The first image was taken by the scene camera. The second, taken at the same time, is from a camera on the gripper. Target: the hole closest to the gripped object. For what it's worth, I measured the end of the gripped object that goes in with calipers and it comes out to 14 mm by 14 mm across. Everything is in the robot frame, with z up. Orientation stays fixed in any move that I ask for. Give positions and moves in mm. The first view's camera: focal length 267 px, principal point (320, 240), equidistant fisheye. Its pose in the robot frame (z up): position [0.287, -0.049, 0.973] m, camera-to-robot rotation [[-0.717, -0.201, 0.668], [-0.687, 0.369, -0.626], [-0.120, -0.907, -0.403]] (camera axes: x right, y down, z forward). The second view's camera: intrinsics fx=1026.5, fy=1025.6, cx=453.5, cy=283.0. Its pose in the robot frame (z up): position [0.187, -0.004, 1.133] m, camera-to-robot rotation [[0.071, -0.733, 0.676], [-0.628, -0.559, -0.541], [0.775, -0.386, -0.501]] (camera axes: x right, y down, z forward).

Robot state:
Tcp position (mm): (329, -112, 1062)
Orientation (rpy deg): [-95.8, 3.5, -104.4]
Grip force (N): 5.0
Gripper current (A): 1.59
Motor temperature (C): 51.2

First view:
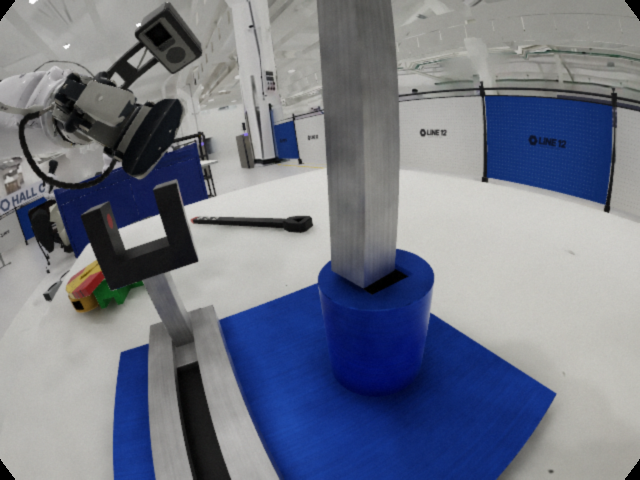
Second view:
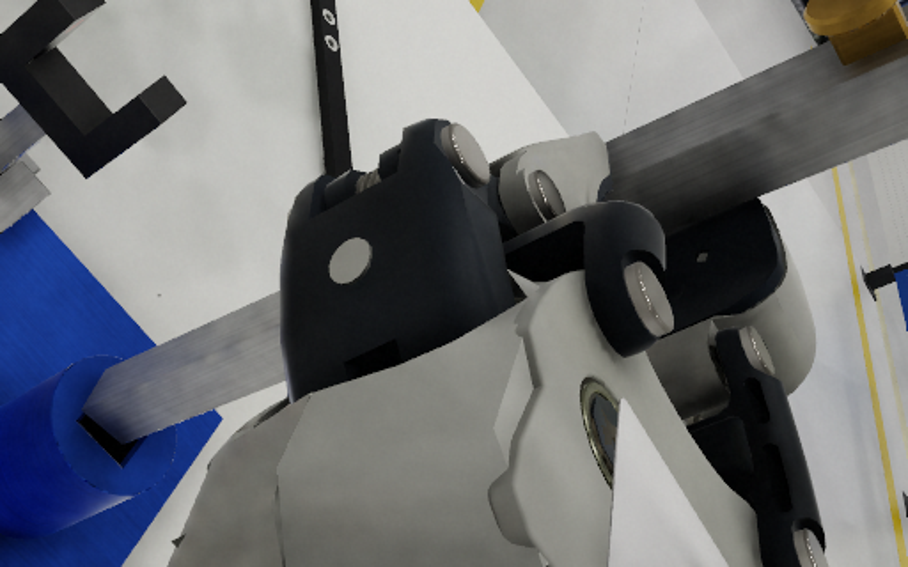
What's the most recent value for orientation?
[-95.8, 3.5, -104.4]
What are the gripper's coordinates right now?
(329, -112, 1062)
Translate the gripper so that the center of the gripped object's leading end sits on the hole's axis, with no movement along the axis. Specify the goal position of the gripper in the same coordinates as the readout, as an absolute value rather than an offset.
(326, -115, 1062)
